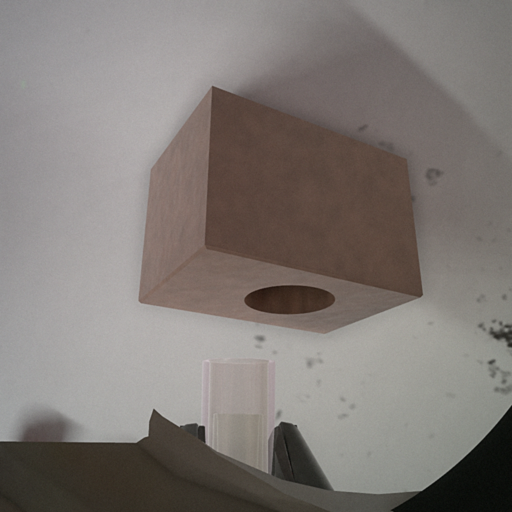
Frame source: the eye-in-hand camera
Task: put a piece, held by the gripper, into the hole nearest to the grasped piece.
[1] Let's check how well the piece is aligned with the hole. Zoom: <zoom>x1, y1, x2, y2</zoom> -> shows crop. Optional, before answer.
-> <zoom>130, 210, 430, 510</zoom>
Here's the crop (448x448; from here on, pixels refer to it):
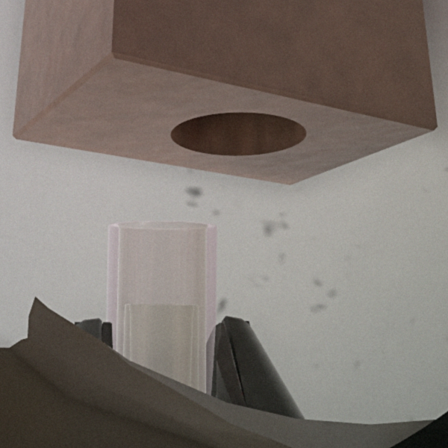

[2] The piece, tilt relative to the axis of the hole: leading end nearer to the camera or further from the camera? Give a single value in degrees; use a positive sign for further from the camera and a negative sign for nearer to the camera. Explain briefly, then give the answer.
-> Leading end at x=162, y=225
10 mm back along its center line: x=161, y=299
If it were straight, that would be at x=161, y=299
The difference has a component of 1.5 px further from the camera
At about 1.06 px/mm, that's 1.5 / 1.06 = 1.4 mm
Its back end leans asin(1.4 / 10) = 8° that way, so its leading end points nearer to the camera
Answer: -8

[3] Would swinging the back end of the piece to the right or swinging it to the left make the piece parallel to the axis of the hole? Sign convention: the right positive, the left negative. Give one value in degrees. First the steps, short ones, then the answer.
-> Leading end at x=162, y=225
10 mm back along its center line: x=161, y=299
If it were straight, that would be at x=161, y=299
The difference has a component of 0.2 px to the left
At about 7.4 px/mm, that's 0.2 / 7.4 = 0.0 mm
Its back end leans asin(0.0 / 10) = 0° that way
Answer: 0

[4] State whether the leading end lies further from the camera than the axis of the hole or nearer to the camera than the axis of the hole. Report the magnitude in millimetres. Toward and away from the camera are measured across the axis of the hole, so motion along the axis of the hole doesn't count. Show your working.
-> Leading end at x=162, y=225, hole at x=238, y=135
Gap along the axis ≈ 15.2 mm
Pushed straight in, it lands at x=164, y=121
Its miss has a component of 13.7 px nearer to the camera
Scale that way ≈ 2.18 px/mm
Offset = 13.7 / 2.18 = 6.3 mm
Answer: 6.3 mm nearer

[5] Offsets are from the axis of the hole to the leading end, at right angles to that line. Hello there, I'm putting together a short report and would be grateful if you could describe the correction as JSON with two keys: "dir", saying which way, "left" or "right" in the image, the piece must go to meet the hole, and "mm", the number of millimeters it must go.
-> {"dir": "right", "mm": 11.0}

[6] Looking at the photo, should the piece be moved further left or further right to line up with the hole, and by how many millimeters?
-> Further right, 11.0 mm

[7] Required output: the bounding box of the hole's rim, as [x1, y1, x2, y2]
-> [170, 112, 306, 155]

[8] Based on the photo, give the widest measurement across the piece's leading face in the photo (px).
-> 109

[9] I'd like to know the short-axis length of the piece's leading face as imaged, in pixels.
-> 9

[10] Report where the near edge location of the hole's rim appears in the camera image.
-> x=241, y=112

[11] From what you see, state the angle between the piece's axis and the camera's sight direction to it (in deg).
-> 86

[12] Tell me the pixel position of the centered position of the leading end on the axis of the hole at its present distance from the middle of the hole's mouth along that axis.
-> x=240, y=234
